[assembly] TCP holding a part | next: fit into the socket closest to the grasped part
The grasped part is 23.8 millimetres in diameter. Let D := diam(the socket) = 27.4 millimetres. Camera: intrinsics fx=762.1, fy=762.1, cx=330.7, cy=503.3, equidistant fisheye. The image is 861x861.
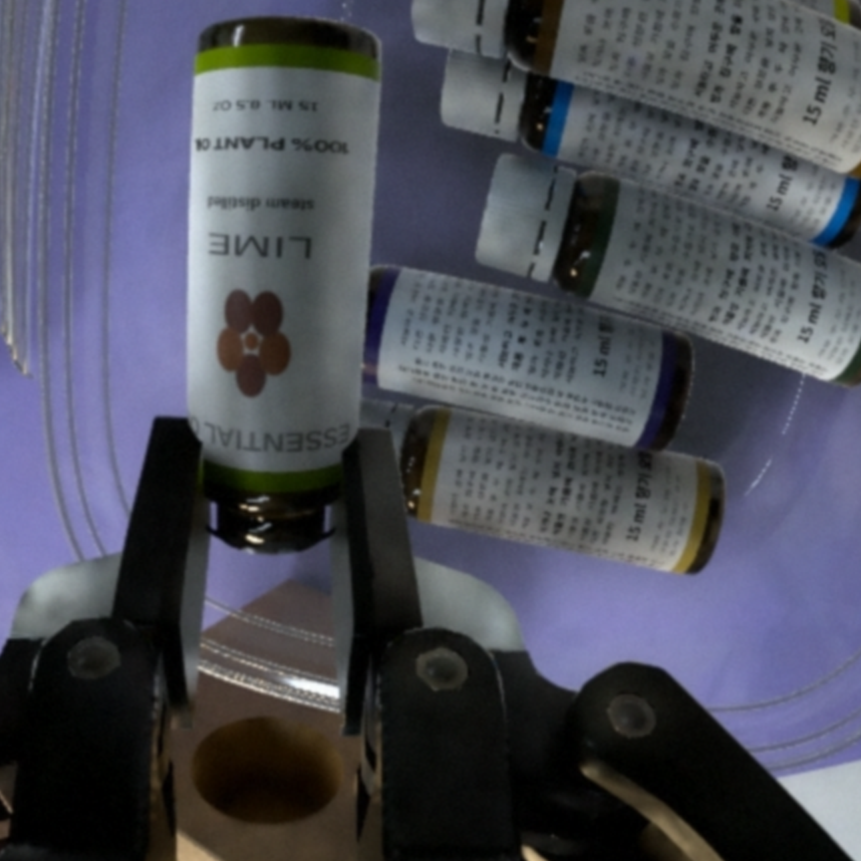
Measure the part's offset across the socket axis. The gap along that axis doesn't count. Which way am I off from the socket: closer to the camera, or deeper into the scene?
Deeper into the scene.

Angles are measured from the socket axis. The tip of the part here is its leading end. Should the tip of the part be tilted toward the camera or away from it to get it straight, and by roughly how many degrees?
Away from the camera, 2°

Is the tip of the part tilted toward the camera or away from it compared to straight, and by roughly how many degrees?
Toward the camera, 2°
